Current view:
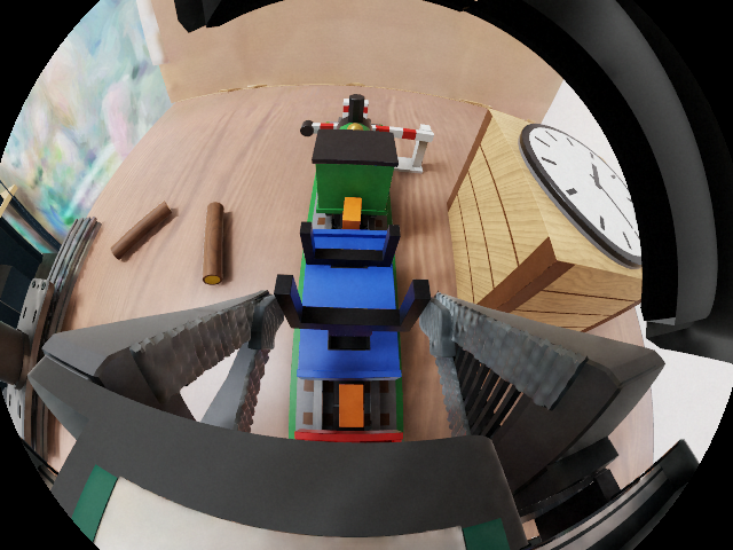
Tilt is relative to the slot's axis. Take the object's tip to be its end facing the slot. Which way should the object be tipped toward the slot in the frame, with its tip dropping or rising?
rising
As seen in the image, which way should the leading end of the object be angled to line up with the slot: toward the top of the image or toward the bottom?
top
